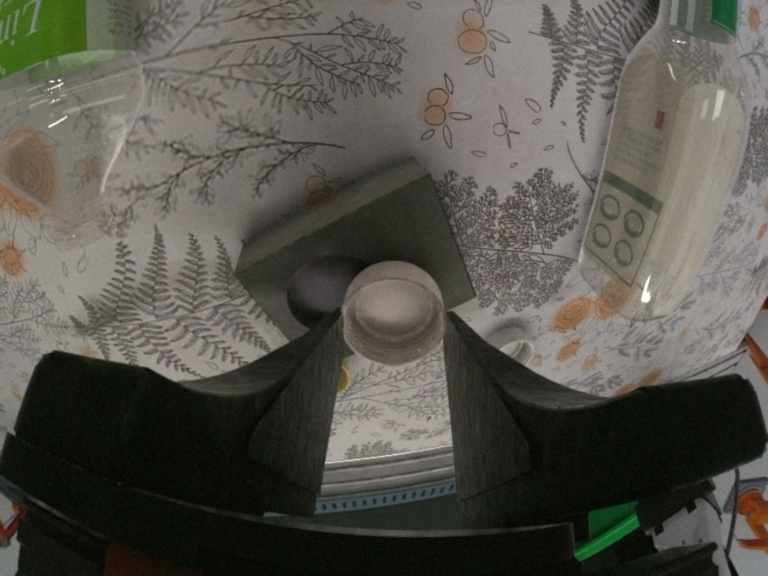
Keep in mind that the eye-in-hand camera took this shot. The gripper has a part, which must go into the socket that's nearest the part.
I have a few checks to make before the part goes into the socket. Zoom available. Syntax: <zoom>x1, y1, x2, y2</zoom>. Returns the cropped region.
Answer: <zoom>200, 190, 550, 540</zoom>
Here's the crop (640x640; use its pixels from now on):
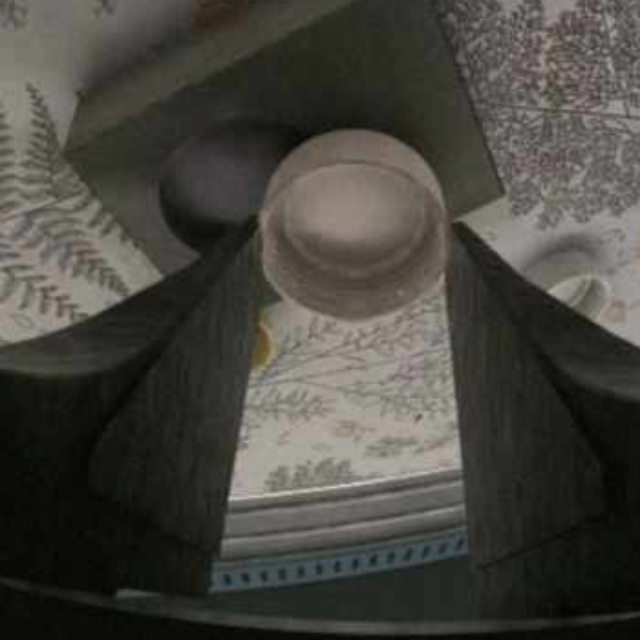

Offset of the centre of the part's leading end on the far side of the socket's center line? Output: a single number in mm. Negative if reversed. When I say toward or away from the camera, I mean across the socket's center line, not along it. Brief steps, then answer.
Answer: Leading end at [354, 208], socket at [247, 196]
Gap along the axis ≈ 7.4 mm
Pushed straight in, it lands at [347, 189]
Its miss has a component of 15.9 px to the far side
Scale that way ≈ 3.47 px/mm
Offset = 15.9 / 3.47 = 4.6 mm
=> 4.6

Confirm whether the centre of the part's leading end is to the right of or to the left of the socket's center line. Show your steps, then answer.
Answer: Leading end at [354, 208], socket at [247, 196]
Gap along the axis ≈ 7.4 mm
Pushed straight in, it lands at [347, 189]
Its miss has a component of 99.3 px right
Scale that way ≈ 4.31 px/mm
Offset = 99.3 / 4.31 = 23.0 mm
=> Right

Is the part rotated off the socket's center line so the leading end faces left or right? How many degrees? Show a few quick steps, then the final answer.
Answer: Leading end at [354, 208]
10 mm back along its center line: [353, 231]
If it were straight, that would be at [363, 235]
The difference has a component of 9.1 px left
At about 4.67 px/mm, that's 9.1 / 4.67 = 1.9 mm
Its back end leans asin(1.9 / 10) = 11° that way, so its leading end points right
=> Right, 11°

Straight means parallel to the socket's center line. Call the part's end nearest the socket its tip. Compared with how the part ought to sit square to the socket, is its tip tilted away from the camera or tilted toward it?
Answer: Away from the camera

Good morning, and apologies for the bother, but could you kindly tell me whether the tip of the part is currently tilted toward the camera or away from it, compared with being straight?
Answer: Away

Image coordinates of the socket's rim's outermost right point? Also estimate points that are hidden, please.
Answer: [334, 175]

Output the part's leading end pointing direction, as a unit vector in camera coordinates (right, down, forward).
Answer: [0.04, -0.45, 0.89]

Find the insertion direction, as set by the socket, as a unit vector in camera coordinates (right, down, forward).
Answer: [-0.18, -0.56, 0.81]

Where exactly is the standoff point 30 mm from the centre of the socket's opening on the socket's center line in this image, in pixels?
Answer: [259, 285]
